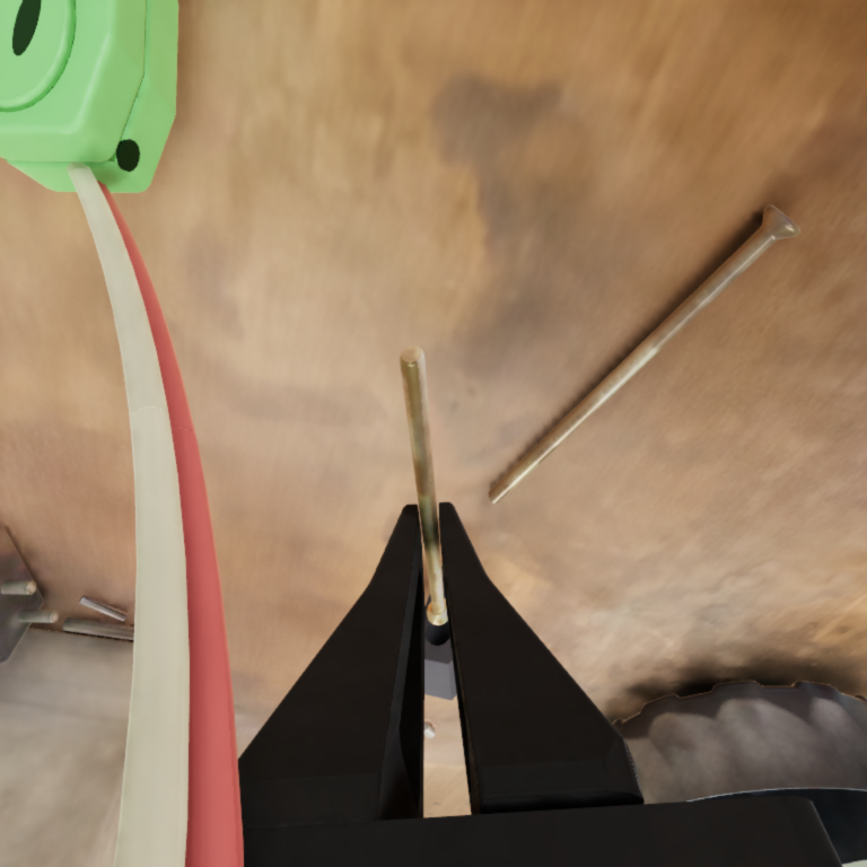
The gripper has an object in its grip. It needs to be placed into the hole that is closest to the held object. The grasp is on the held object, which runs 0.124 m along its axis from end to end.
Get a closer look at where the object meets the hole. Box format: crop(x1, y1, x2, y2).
crop(350, 490, 540, 680)
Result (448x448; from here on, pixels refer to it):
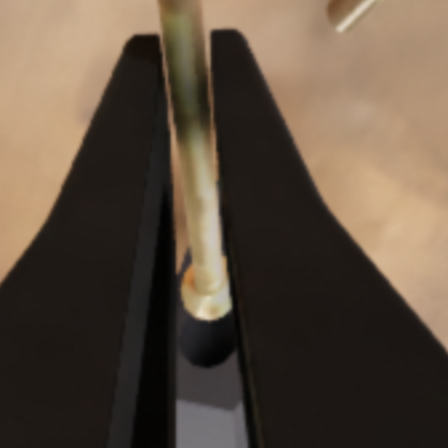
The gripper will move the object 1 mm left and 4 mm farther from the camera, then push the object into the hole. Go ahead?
Not yet. Tilt the object's back end 13.1 deg farther from the camera, pivoting on its leading end. Then make that move, and slide it straight in.
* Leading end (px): [210, 289]
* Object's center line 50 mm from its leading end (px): [194, 142]
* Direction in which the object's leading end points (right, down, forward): [0.04, 0.58, 0.81]
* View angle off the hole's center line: 29.5 deg
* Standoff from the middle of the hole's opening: 19 mm
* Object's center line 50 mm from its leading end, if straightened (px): [187, 56]
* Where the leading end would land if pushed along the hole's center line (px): [217, 358]
